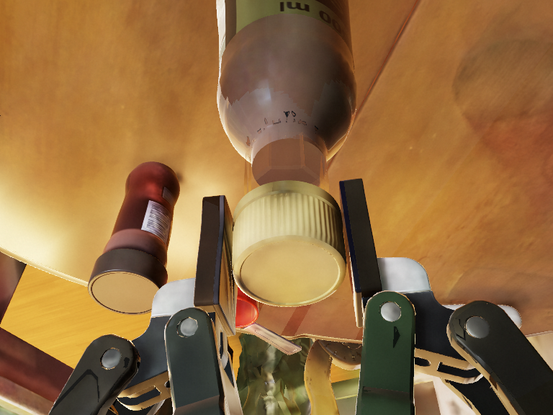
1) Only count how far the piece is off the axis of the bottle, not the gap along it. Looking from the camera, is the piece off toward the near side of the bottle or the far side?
Far side
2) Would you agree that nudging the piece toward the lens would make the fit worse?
No
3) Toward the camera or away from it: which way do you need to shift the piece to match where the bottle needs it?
Toward
